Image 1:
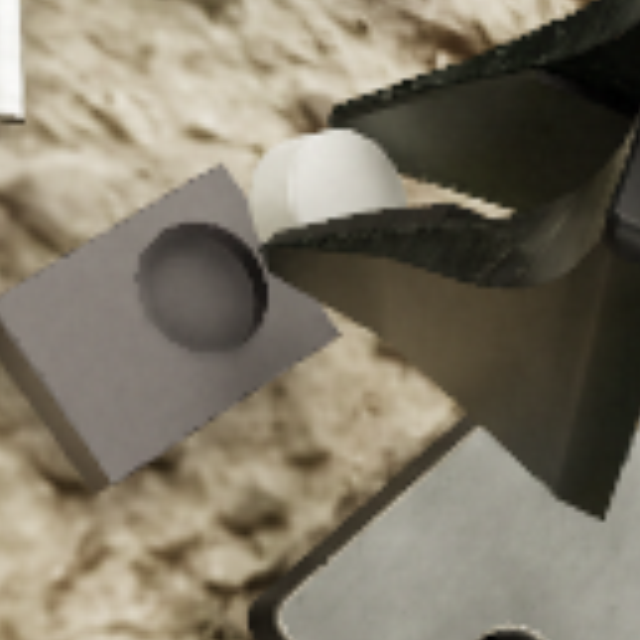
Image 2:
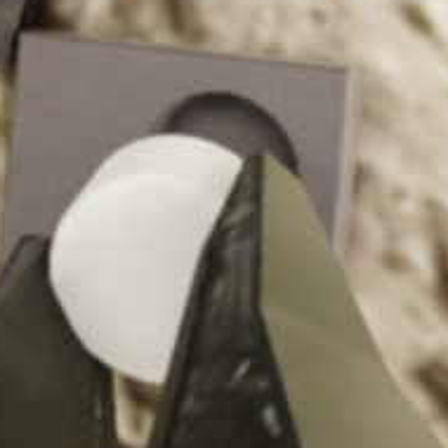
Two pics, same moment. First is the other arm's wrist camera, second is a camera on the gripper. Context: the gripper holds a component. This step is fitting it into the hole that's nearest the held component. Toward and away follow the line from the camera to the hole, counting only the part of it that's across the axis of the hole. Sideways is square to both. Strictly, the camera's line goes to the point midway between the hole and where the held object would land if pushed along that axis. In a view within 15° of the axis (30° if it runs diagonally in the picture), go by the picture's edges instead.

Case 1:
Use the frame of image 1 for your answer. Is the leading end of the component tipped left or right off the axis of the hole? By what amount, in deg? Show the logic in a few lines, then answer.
Leading end at (307, 209)
10 mm back along its center line: (336, 203)
If it were straight, that would be at (326, 195)
The difference has a component of 11.1 px right
At about 4.6 px/mm, that's 11.1 / 4.6 = 2.4 mm
Its tail end leans asin(2.4 / 10) = 14° that way, so its leading end points left
Answer: left, 14 degrees

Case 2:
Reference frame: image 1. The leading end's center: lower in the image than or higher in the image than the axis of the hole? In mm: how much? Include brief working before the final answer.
Leading end at (307, 209), hole at (203, 286)
Gap along the axis ≈ 47.6 mm
Pushed straight in, it lands at (231, 266)
Its miss has a component of 23.4 px up in the image
Scale that way ≈ 3.98 px/mm
Offset = 23.4 / 3.98 = 5.9 mm
Answer: higher, 5.9 mm
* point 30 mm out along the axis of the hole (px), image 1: (247, 253)
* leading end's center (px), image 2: (181, 230)
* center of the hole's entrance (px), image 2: (216, 175)
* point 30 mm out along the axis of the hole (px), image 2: (163, 203)
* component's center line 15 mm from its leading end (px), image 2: (156, 284)
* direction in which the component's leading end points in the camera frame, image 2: [0.22, -0.21, 0.95]
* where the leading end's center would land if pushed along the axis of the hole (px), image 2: (261, 178)
